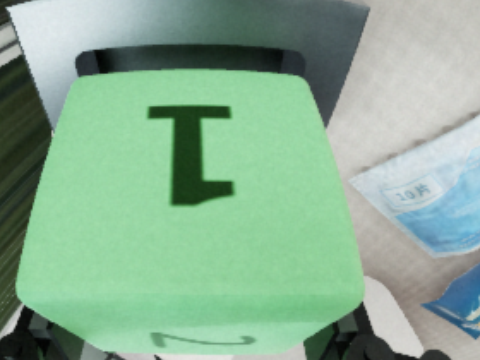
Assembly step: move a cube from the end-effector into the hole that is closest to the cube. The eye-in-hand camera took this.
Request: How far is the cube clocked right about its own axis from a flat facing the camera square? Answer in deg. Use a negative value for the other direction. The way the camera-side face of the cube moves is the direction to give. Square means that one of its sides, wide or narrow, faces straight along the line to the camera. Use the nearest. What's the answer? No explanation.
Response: 1
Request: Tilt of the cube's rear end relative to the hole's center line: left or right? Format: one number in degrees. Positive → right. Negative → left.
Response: -1
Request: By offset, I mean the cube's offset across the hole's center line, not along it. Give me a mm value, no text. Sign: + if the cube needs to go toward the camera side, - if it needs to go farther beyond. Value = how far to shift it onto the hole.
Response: 3.1
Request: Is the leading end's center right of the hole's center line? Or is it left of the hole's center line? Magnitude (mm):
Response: Left, 0.4 mm
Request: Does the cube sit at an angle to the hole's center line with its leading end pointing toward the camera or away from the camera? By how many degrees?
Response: Toward, 2 degrees
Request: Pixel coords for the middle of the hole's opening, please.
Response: [193, 129]
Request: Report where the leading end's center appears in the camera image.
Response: [193, 145]
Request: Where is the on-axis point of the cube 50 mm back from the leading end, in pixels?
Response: [194, 270]
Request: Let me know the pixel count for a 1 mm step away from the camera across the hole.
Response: 2.0
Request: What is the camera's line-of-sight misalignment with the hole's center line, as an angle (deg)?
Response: 42 degrees
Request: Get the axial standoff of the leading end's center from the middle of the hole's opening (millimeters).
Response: 5.1 mm
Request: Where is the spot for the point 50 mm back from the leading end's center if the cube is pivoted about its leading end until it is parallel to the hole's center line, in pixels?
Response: [197, 267]
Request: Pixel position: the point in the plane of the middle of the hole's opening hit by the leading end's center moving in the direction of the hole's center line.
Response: [192, 135]
